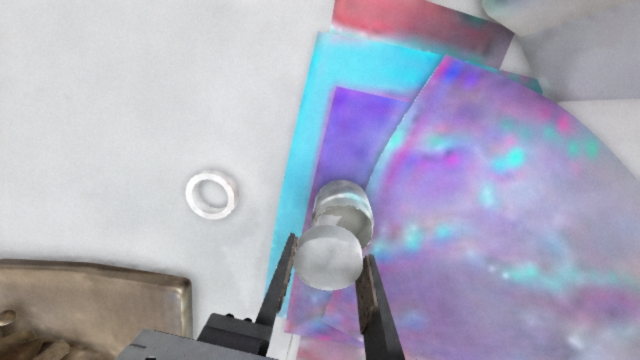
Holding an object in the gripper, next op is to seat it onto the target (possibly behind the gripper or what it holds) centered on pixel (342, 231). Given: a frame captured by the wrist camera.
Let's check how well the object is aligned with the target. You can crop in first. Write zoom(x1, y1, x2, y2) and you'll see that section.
zoom(270, 180, 430, 340)
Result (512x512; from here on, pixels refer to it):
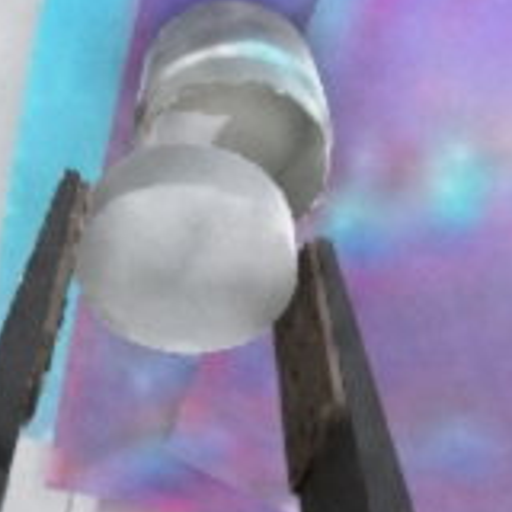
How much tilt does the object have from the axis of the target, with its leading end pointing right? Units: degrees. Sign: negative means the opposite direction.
1.1
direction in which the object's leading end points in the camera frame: [0.07, -0.44, 0.90]
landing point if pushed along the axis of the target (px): (187, 212)
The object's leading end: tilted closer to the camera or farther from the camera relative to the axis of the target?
closer
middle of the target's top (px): (233, 164)
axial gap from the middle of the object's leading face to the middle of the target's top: 6.1 mm
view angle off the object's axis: 41.7°
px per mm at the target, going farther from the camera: 3.8
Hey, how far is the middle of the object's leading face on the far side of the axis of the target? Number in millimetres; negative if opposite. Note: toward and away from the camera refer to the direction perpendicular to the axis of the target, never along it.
13.4
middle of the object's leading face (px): (186, 227)
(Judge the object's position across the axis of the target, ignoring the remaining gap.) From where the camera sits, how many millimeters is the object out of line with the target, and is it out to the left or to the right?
11.1 mm, to the left
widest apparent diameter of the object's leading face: 209 px
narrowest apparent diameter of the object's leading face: 162 px
